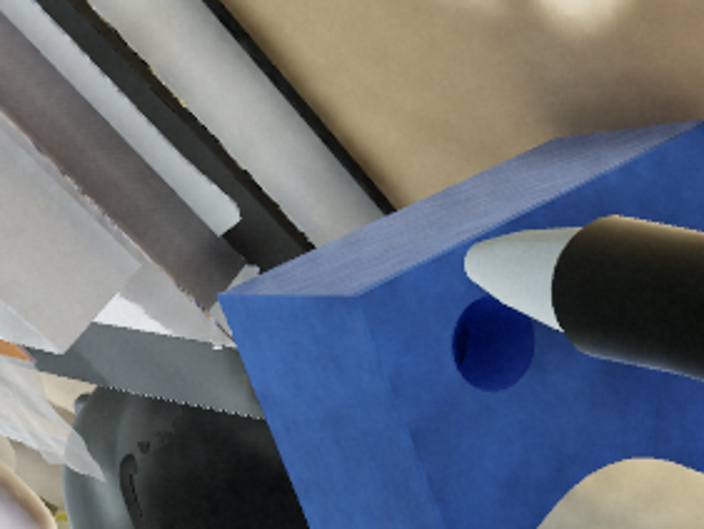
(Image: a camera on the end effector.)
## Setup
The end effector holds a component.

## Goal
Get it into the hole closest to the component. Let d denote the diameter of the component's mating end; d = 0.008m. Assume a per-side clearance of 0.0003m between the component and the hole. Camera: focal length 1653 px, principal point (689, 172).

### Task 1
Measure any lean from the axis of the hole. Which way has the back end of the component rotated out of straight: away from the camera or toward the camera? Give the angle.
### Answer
Away from the camera, 3°
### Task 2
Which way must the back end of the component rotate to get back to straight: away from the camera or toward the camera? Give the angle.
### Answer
Toward the camera, 3°
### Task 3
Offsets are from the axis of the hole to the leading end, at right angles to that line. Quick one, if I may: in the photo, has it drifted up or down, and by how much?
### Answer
Up, 7.1 mm
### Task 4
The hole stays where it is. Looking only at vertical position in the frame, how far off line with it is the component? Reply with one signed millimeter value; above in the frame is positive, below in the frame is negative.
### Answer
+7.1 mm
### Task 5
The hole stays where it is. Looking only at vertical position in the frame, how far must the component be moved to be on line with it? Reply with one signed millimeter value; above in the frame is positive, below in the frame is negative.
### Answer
-7.1 mm
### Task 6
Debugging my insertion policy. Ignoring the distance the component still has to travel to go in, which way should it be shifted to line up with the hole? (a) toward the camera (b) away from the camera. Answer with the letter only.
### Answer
b
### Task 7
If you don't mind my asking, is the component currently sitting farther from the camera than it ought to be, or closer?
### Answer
closer
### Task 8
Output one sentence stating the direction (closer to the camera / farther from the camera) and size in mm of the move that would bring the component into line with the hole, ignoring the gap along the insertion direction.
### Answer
Move it 3.1 mm farther from the camera.
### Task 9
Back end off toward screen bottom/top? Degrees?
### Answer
Toward screen bottom, 7°
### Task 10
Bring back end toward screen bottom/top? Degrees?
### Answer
Toward screen top, 7°
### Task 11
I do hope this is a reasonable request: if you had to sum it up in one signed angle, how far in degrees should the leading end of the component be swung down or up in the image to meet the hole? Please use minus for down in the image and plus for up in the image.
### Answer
-7°
